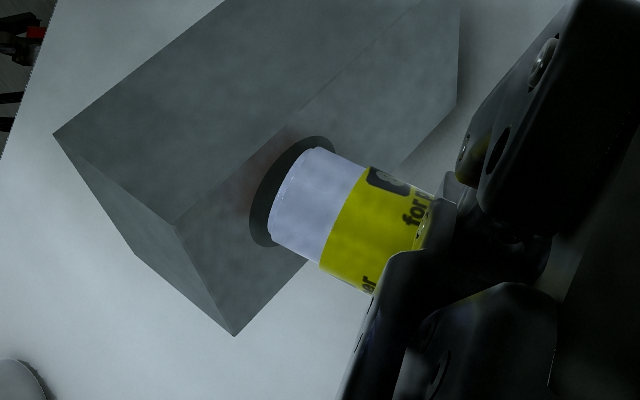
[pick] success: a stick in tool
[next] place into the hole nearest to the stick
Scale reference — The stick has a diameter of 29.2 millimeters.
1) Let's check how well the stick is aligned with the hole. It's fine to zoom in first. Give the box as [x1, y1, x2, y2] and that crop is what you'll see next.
[170, 30, 510, 370]
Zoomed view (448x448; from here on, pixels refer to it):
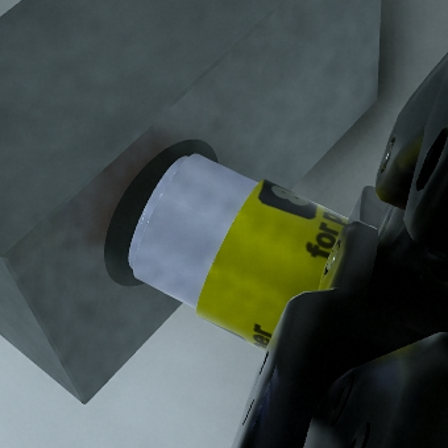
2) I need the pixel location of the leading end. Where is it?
[158, 211]
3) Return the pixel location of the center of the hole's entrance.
[164, 214]
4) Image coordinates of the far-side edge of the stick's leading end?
[168, 220]
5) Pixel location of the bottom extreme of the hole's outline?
[119, 284]
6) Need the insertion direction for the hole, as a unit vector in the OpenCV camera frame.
[-0.74, -0.47, 0.47]
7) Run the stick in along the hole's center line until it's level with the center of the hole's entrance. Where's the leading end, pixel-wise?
[142, 201]
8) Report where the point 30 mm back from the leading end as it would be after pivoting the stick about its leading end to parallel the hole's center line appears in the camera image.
[280, 290]
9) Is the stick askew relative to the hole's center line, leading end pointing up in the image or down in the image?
down
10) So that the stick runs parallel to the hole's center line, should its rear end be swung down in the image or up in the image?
down
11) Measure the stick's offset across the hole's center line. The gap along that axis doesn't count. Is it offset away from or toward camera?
Toward
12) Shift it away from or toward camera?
Away
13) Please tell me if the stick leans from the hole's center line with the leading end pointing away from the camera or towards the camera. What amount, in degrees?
towards, 18°
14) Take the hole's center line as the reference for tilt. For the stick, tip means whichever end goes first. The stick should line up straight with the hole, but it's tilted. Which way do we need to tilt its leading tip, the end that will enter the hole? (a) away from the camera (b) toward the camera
a
